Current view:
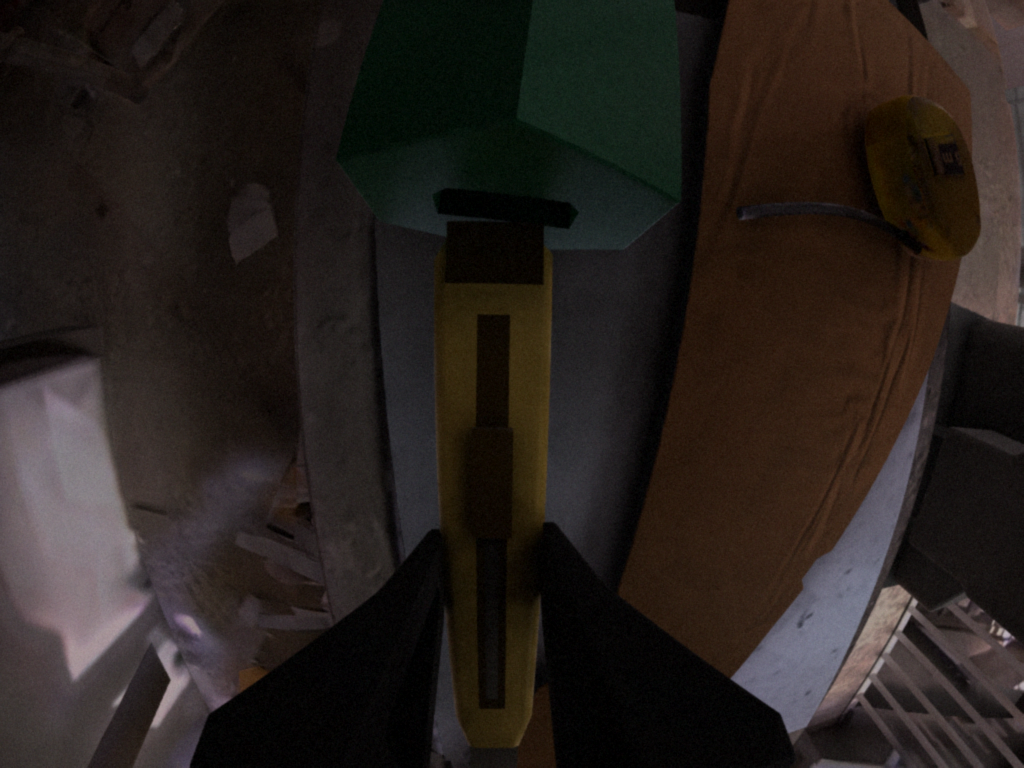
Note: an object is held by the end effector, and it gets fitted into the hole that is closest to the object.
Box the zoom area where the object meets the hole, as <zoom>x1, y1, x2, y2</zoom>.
<zoom>240, 80, 870, 710</zoom>
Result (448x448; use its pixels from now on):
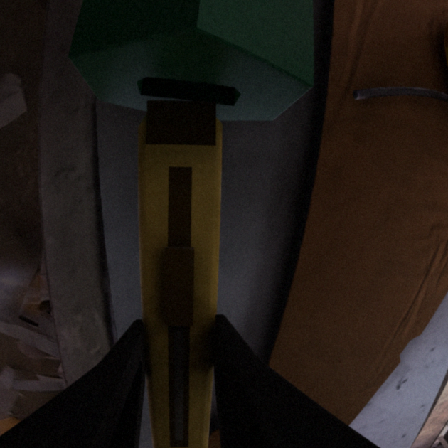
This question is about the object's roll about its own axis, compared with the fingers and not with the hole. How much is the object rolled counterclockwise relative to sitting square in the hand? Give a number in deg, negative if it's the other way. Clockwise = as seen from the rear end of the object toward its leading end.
-1.4
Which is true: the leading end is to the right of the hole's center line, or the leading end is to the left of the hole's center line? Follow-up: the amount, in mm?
1.7 mm left
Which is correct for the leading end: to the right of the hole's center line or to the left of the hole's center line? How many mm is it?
1.7 mm left
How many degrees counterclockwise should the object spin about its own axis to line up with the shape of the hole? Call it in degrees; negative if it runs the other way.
-0.2
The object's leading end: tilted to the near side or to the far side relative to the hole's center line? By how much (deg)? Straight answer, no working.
0.3° to the near side
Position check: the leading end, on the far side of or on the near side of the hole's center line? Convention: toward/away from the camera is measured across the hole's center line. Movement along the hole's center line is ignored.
far side
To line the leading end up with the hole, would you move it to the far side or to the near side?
near side
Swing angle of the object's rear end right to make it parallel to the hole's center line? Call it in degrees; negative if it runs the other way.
-5.6
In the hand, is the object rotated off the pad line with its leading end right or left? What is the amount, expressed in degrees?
0.2° right
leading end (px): (181, 106)
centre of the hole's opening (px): (188, 91)
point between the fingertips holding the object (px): (179, 329)
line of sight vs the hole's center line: 70.0°
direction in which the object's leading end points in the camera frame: [0.01, -1.00, -0.04]
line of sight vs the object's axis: 73.0°
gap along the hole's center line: 4.1 mm
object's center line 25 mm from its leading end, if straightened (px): (172, 178)
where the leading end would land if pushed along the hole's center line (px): (182, 95)
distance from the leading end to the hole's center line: 4.7 mm
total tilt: 5.6°
